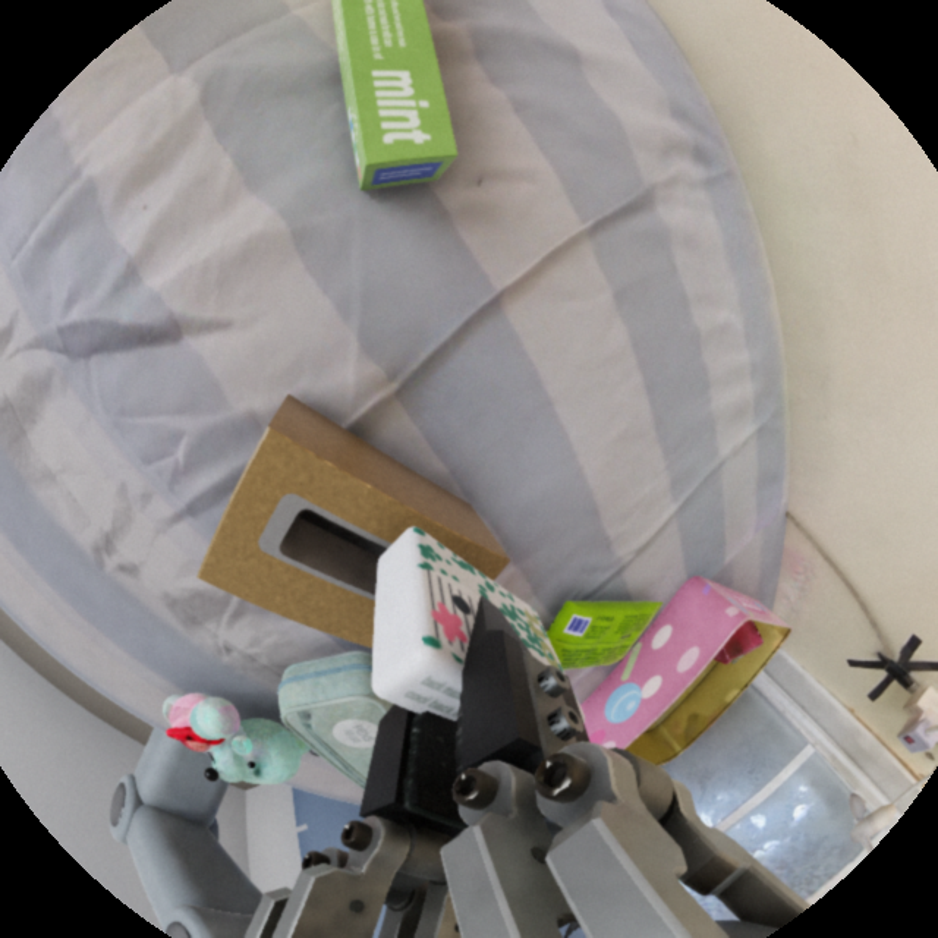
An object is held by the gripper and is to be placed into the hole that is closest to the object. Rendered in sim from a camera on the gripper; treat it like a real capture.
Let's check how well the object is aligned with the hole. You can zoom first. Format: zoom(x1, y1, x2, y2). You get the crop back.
zoom(170, 330, 600, 760)
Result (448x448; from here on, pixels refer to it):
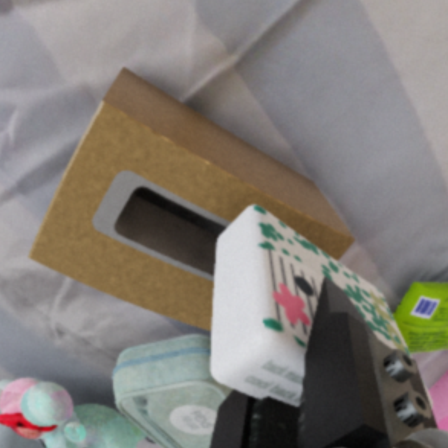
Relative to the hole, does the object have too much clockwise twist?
Yes.
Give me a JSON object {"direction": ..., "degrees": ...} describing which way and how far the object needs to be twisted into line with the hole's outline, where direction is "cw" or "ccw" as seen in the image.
{"direction": "ccw", "degrees": 6.1}
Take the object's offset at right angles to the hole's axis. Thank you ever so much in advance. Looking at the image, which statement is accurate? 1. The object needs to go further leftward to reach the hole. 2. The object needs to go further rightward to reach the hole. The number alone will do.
1
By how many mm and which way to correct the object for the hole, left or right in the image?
29.5 mm left
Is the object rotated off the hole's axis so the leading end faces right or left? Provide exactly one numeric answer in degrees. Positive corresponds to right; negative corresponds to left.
8.7
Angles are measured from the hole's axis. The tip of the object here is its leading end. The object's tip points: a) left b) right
b
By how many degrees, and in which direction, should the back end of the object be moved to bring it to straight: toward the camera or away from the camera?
4.1°, away from the camera
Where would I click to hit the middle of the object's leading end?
[304, 268]
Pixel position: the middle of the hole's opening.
[202, 244]
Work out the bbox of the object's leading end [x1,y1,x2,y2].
[215, 198, 381, 319]
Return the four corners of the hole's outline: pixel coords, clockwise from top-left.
[138, 183], [286, 254], [255, 291], [110, 230]
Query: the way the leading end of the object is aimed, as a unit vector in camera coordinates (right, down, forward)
[-0.16, -0.35, 0.92]
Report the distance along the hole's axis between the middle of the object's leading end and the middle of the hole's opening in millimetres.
21.5 mm
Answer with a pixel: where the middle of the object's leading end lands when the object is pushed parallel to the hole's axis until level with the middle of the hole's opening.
[286, 230]
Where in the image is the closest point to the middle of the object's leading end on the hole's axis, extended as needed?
[209, 286]
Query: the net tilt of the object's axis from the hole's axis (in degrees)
9.6°
